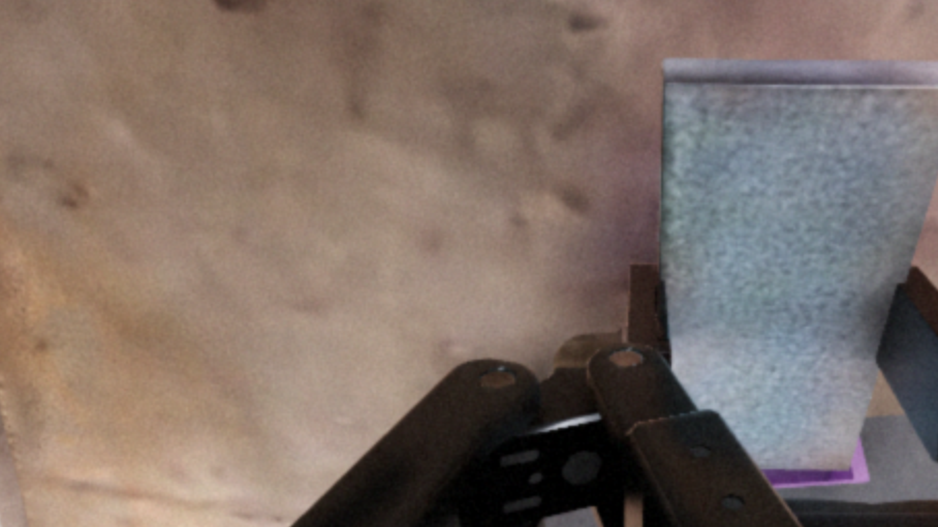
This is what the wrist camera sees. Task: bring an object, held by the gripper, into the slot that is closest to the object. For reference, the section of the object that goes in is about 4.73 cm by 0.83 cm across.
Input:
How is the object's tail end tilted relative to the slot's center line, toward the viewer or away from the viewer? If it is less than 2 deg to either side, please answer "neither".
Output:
away
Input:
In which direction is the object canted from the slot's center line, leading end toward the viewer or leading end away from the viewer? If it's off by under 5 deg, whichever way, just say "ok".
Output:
toward
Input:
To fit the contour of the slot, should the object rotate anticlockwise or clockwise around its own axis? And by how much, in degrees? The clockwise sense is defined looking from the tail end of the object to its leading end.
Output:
2 deg anticlockwise
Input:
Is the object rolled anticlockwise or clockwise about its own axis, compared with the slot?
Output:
clockwise
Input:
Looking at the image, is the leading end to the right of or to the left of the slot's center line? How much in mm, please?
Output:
0 mm
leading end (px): (749, 455)
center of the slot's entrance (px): (749, 464)
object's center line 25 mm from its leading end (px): (760, 393)
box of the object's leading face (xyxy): [653, 441, 849, 471]
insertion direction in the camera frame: [0.06, 0.62, 0.78]
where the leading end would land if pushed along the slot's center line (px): (748, 465)
